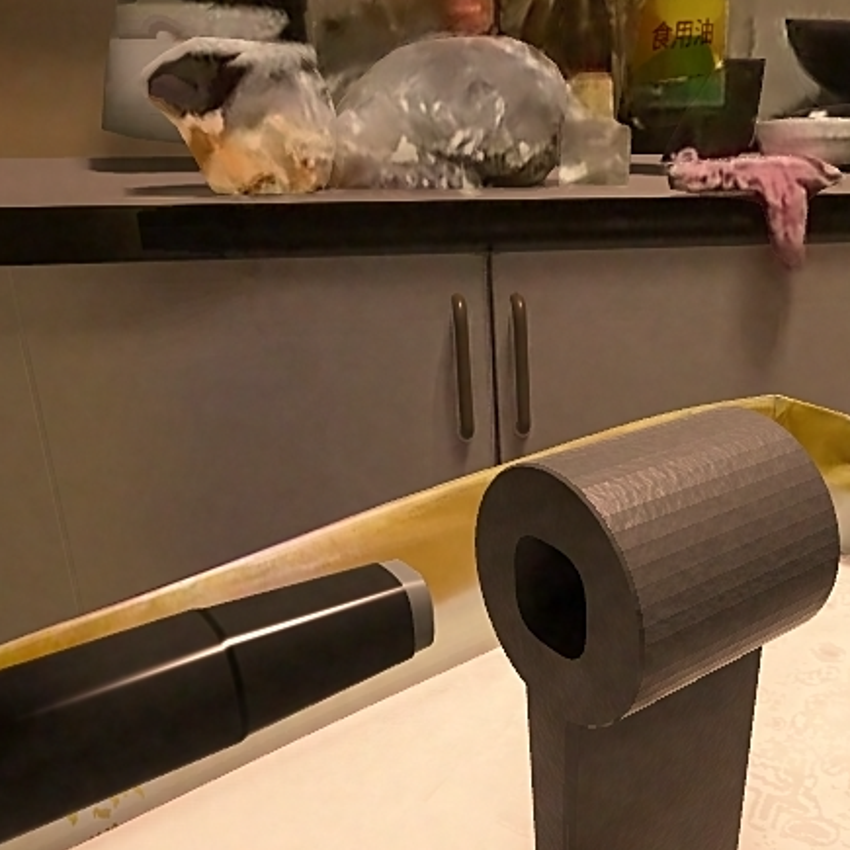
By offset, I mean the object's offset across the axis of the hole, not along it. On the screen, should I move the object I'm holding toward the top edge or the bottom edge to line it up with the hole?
bottom
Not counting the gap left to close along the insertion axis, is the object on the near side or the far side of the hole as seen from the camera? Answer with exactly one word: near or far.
far
